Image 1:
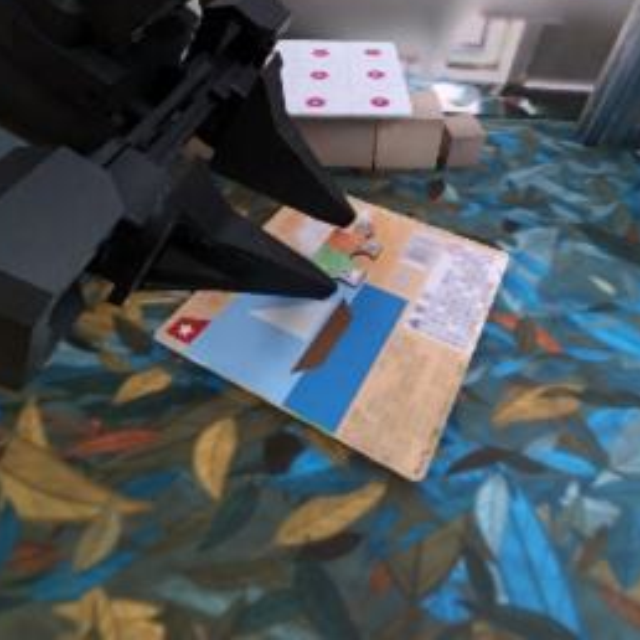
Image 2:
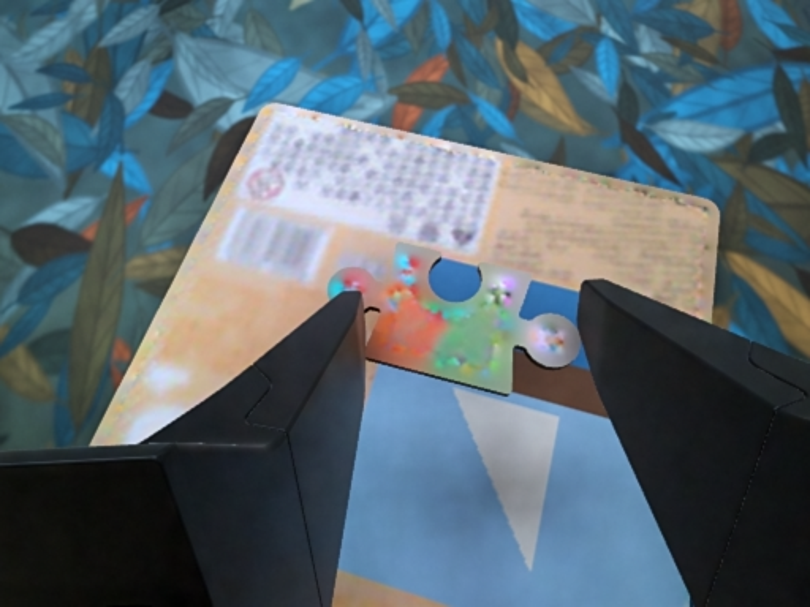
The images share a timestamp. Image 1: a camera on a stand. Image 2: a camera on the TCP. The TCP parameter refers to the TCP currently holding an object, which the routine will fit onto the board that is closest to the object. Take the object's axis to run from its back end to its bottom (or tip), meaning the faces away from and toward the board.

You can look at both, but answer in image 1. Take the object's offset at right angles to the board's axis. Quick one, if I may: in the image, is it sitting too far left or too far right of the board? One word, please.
left
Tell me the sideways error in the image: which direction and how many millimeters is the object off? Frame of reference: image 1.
Left, 2.4 mm
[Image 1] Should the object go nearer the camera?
No
